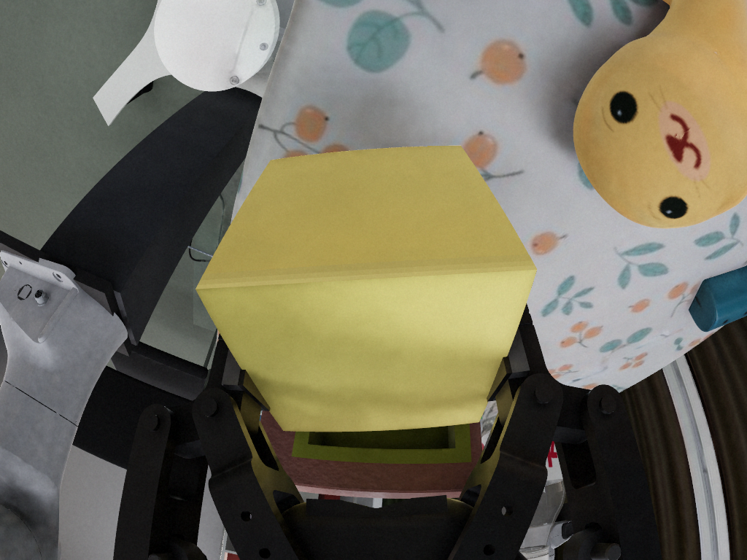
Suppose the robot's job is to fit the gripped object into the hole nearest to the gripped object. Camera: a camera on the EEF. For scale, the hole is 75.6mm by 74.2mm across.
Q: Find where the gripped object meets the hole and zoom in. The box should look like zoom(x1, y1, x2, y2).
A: zoom(170, 140, 590, 560)
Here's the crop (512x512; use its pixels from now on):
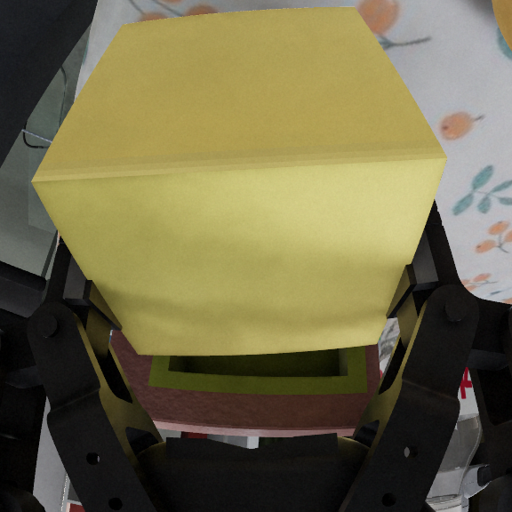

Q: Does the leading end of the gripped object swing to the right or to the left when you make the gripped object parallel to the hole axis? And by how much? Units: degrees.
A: right, 1°

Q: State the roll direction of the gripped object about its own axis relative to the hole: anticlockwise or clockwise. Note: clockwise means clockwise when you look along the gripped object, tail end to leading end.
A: anticlockwise

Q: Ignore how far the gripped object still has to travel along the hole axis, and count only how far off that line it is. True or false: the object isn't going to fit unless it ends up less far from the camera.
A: False

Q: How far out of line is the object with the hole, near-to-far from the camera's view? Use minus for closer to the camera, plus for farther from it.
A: -9.2 mm

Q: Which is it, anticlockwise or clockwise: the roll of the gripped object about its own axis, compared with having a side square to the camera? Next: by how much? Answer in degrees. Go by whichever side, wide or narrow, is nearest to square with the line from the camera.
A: clockwise, 4°

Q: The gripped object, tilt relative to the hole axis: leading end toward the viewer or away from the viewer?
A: toward

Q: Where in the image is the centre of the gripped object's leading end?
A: (253, 259)

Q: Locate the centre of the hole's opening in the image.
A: (260, 297)

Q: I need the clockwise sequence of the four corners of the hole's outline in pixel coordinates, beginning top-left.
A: (189, 229), (338, 228), (347, 375), (167, 371)

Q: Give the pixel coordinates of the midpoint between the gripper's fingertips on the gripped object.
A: (246, 184)

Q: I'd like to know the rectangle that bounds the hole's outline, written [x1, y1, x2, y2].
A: [167, 228, 347, 375]

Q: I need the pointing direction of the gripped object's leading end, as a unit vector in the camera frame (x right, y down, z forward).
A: [0.07, 0.74, 0.66]

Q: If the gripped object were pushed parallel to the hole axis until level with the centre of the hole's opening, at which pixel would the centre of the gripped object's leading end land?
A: (261, 315)

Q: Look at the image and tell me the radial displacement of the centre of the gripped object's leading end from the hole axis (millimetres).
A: 9.3 mm
